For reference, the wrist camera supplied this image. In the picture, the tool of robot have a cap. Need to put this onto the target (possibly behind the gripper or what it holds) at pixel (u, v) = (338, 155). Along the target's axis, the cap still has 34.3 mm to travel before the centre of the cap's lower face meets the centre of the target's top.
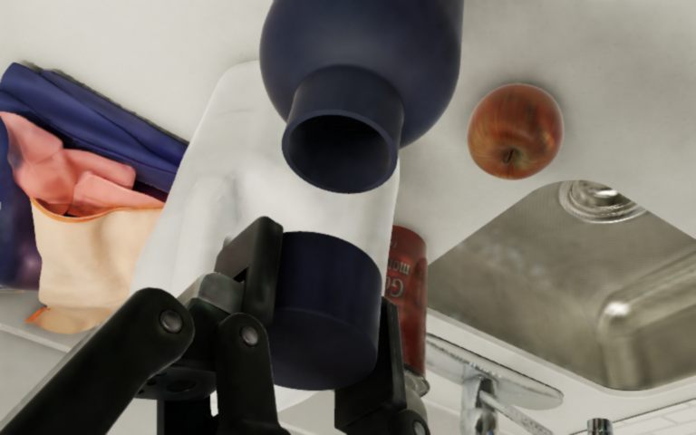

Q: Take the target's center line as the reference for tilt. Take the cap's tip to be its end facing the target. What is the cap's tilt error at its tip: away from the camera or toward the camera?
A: The tip is off by 5° away from the camera.
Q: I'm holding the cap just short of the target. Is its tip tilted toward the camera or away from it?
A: Away from the camera.
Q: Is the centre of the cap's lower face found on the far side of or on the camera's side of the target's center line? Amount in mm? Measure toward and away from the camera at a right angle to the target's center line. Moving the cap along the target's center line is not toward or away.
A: Far side, 18 mm
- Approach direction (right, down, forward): [0.15, -0.77, 0.62]
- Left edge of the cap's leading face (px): x=240, y=263
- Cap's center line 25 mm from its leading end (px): x=298, y=350
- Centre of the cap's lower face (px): x=311, y=277
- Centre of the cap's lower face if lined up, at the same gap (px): x=318, y=242
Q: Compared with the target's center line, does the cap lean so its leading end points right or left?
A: Left
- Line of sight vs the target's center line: 46 degrees
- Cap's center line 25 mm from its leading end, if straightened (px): x=294, y=353
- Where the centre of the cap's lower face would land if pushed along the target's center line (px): x=330, y=192
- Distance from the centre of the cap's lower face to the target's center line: 18 mm
